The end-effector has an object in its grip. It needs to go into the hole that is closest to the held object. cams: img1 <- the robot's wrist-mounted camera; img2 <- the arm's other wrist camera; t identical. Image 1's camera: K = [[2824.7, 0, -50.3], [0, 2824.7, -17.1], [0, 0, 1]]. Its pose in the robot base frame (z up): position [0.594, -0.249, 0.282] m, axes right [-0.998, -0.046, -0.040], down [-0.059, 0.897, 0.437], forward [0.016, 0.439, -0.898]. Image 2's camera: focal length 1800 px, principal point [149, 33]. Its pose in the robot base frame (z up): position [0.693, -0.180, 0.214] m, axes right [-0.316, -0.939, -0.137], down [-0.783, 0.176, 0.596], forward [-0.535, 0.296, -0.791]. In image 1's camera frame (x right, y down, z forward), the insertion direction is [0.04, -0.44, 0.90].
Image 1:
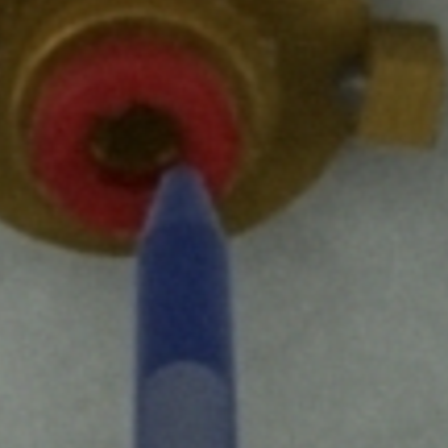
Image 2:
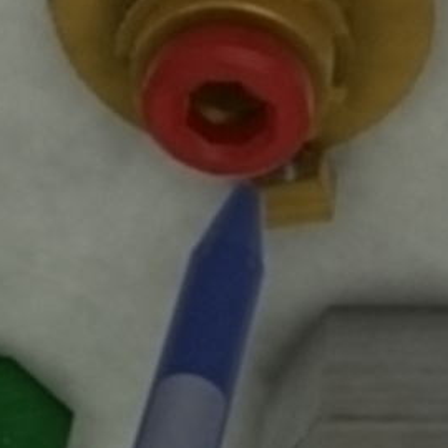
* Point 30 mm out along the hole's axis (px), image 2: [190, 326]
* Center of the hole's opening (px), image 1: [135, 154]
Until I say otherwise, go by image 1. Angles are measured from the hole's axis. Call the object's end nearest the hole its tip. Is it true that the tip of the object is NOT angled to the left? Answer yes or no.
yes
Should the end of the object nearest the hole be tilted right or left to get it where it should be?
left
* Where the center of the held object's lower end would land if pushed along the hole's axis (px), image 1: [178, 134]
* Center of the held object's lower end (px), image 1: [181, 182]
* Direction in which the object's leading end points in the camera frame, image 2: [0.22, -0.60, 0.77]
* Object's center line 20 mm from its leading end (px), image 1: [184, 330]
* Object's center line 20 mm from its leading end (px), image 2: [208, 335]
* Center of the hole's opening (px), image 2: [224, 120]
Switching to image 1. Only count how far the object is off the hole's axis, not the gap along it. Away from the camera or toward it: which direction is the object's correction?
Away from the camera.
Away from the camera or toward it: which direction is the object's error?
Toward the camera.
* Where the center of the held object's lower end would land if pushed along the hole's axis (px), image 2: [254, 142]
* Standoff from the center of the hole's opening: 8.3 mm
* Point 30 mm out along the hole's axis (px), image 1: [143, 345]
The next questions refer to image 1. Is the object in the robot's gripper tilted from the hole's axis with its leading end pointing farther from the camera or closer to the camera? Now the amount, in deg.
5 degrees closer
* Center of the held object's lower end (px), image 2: [246, 194]
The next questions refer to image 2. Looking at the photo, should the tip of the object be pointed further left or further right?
It should be pointed further left.
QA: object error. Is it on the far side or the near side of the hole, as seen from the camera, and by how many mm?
Far side, 2.3 mm
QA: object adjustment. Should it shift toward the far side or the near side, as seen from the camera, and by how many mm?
Near side, 2.3 mm
